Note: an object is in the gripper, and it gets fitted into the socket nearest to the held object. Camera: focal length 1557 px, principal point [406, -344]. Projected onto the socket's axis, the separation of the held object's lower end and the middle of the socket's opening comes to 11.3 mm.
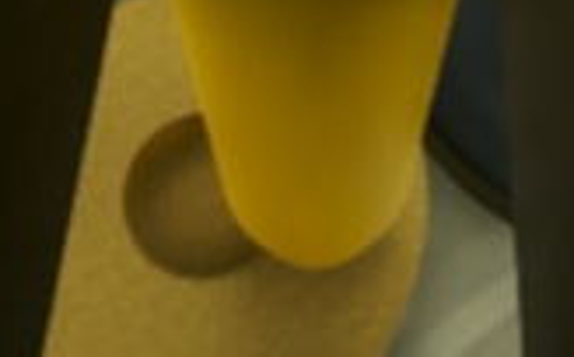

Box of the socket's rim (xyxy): [122, 112, 285, 278]

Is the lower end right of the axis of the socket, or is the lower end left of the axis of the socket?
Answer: Right
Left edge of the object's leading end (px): [245, 193]
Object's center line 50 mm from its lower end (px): [316, 107]
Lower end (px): [316, 194]

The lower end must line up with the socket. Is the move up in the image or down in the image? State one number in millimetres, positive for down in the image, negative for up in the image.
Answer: -2.8

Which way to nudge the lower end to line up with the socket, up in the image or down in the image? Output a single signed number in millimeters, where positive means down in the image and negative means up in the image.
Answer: -2.8
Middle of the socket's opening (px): [204, 193]
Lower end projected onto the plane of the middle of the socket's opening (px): [317, 210]
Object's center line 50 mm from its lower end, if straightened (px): [314, 106]
